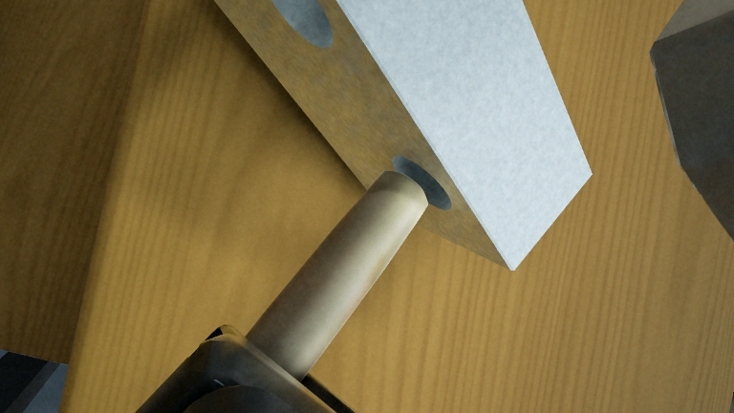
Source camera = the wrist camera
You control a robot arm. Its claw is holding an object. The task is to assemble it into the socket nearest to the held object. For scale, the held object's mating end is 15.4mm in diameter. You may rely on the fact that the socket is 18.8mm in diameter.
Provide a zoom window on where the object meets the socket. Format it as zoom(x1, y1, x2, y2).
zoom(220, 90, 500, 370)
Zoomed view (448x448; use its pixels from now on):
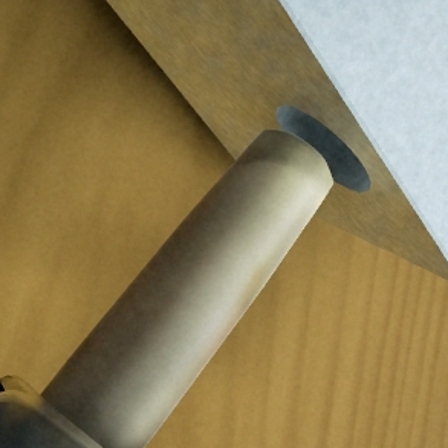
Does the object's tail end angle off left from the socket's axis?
no
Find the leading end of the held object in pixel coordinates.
(304, 149)
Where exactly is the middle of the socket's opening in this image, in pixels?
(322, 150)
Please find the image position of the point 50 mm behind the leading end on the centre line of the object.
(92, 420)
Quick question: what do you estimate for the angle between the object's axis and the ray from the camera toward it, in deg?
72°
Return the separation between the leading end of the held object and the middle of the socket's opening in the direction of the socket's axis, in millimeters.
1.9 mm
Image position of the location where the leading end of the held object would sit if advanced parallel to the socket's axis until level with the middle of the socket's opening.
(312, 140)
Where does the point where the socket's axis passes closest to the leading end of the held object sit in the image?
(314, 158)
